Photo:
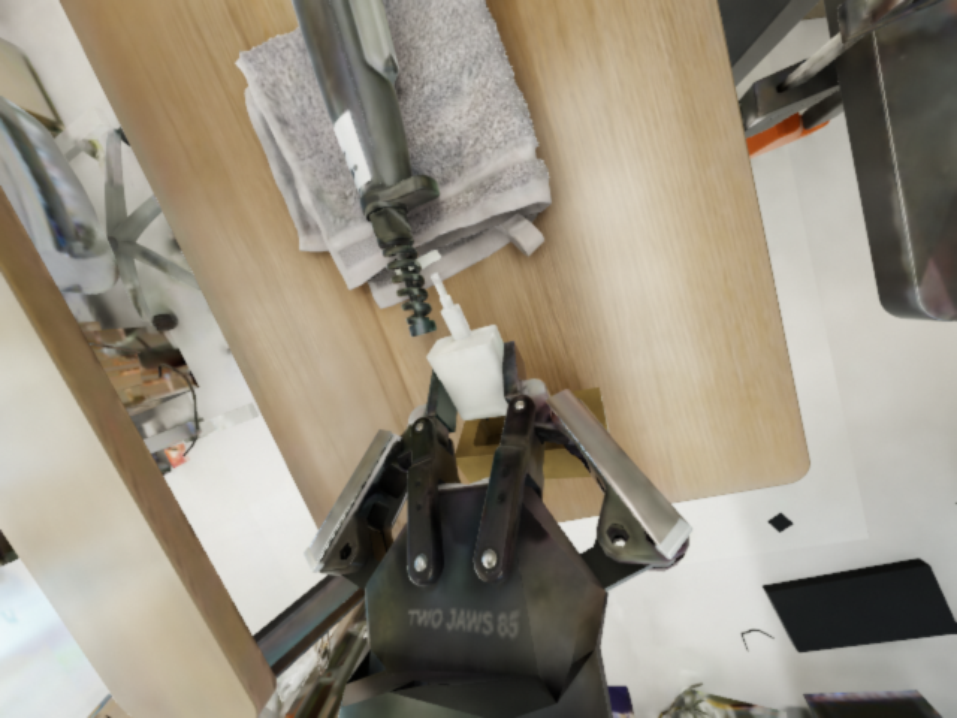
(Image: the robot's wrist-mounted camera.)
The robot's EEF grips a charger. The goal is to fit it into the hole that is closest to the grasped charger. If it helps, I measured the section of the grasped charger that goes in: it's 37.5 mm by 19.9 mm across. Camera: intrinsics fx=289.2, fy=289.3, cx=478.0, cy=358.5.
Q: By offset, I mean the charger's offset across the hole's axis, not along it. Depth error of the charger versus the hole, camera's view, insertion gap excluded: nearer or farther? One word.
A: farther
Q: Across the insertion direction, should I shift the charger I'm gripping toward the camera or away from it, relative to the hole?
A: I should shift it toward the camera.
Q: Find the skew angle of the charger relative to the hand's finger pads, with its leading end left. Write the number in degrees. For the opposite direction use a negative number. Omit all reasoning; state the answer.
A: -1
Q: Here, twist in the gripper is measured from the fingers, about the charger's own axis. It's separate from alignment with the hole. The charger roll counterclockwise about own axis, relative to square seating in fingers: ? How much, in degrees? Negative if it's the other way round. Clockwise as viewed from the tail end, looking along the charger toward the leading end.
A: -7
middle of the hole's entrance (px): (504, 429)
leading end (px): (498, 416)
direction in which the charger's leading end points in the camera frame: [0.38, 0.80, 0.47]
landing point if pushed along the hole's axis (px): (503, 427)
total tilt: 2°
